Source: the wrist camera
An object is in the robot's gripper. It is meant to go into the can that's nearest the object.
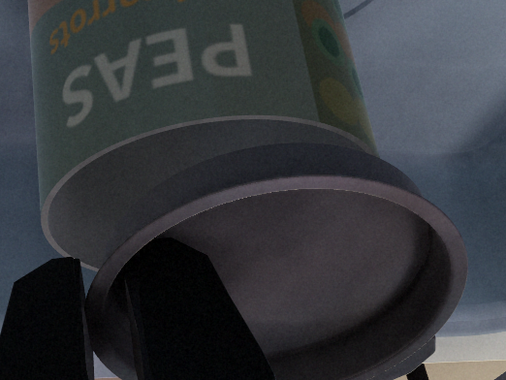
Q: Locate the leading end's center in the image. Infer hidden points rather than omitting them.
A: (268, 260)

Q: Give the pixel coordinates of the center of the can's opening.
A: (214, 209)

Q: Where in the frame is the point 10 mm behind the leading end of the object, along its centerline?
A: (278, 305)

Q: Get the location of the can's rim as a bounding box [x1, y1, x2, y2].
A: [47, 118, 375, 278]

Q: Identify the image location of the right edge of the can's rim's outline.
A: (377, 182)

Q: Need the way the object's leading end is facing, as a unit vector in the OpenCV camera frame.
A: [-0.15, -0.72, 0.67]

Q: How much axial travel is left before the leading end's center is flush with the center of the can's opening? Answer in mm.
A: 11.6 mm

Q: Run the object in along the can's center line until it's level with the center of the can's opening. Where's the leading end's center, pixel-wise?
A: (258, 203)

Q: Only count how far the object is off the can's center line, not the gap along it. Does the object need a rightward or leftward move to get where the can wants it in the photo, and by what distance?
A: Leftward, 8.2 mm

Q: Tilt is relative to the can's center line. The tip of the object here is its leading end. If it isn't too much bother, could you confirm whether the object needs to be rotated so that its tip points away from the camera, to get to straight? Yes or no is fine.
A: No
